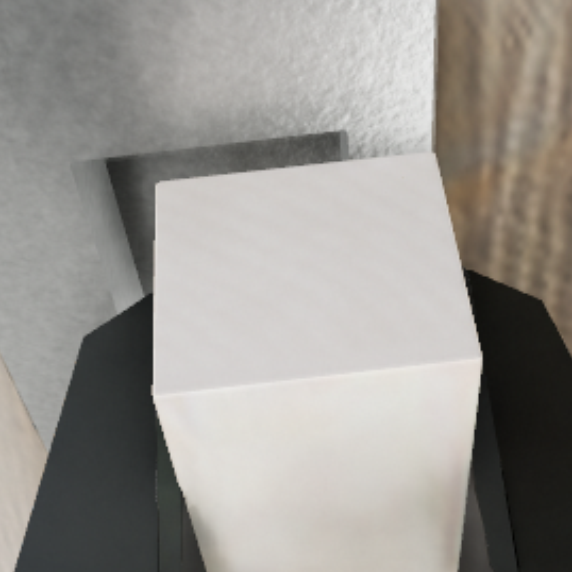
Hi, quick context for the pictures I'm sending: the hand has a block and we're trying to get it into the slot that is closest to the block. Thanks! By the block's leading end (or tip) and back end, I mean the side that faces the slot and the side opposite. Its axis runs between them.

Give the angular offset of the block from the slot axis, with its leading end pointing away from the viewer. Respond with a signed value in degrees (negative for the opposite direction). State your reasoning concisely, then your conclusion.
If it were straight, the block would be seen about 51° from end-on
It's seen about 51° from end-on
Its back end leans 51 - 51 = 0°
Final answer: 0

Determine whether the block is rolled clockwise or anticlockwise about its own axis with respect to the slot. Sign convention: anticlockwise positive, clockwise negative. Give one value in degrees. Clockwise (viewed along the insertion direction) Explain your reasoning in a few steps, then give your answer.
Across its leading end, its midline runs from (195, 356) to (426, 334)
Matched to the slot, that would run from (195, 357) to (426, 333)
So it's rolled about 1° clockwise
Final answer: -1

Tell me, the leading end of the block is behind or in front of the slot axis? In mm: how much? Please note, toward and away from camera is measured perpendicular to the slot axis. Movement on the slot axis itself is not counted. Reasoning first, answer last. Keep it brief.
Leading end at (311, 345), slot at (242, 328)
Gap along the axis ≈ 5.8 mm
Pushed straight in, it lands at (308, 311)
Its miss has a component of 12.9 px toward the viewer
Scale that way ≈ 4.96 px/mm
Offset = 12.9 / 4.96 = 2.6 mm
Final answer: In front, 2.6 mm

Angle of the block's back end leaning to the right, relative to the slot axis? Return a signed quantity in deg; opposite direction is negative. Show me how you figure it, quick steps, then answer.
Leading end at (311, 345)
20 mm back along its center line: (325, 477)
If it were straight, that would be at (324, 477)
The difference has a component of 0.4 px to the right
At about 8.55 px/mm, that's 0.4 / 8.55 = 0.0 mm
Its back end leans asin(0.0 / 20) = 0° that way
Final answer: 0

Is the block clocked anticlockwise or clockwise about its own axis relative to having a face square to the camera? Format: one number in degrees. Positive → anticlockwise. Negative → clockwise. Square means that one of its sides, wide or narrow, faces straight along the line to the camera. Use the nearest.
0

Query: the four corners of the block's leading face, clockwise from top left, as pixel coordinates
(153, 175), (435, 149), (420, 462), (224, 482)

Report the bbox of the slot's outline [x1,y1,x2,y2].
[66, 129, 364, 469]

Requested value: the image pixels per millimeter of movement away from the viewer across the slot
4.9

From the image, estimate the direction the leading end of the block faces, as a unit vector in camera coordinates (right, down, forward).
[-0.10, -0.80, 0.60]
